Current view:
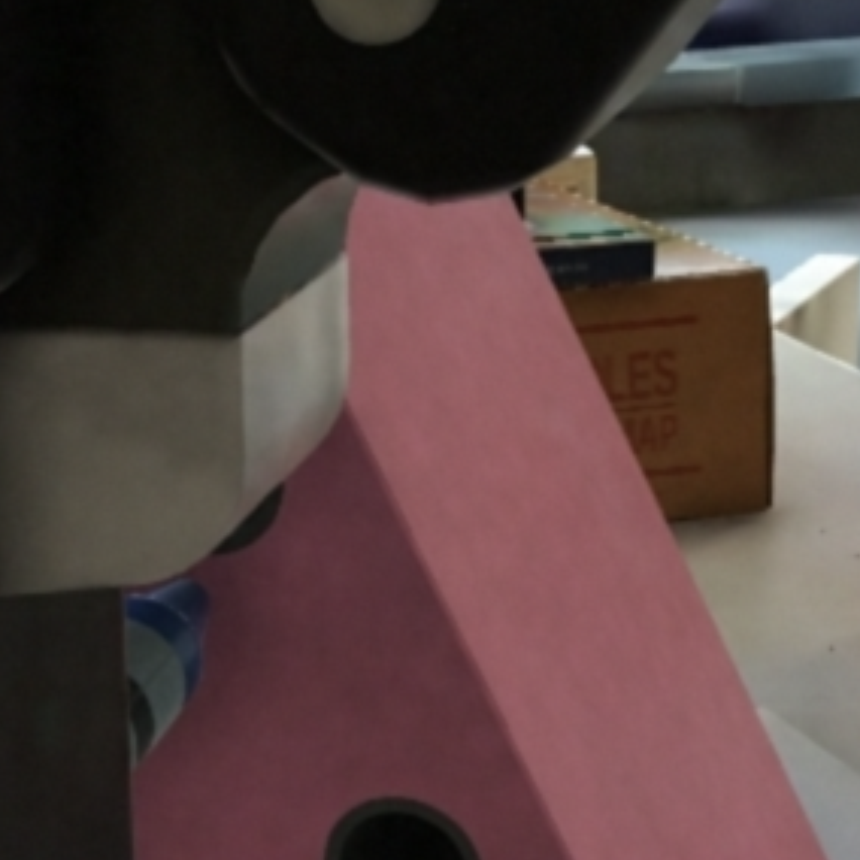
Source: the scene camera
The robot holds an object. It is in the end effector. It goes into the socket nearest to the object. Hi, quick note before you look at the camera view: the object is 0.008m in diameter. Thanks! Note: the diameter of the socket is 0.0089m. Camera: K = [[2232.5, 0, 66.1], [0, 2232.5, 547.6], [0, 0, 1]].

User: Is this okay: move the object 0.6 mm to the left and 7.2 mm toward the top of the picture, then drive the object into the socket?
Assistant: No. Swing the object's tail end 2.7 degrees toward the top of the picture, pivoting on its leading end. Then make that move, and slide it straight in.
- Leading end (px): (192, 597)
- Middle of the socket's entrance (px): (203, 475)
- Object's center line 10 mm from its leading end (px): (140, 657)
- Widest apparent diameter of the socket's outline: 134 px
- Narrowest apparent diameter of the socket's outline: 120 px
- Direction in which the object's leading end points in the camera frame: [0.37, -0.36, 0.86]
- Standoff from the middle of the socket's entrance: 3.7 mm
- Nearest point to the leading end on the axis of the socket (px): (184, 491)
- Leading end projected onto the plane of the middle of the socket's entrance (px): (210, 579)
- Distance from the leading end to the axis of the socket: 7.3 mm
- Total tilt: 2.8 degrees
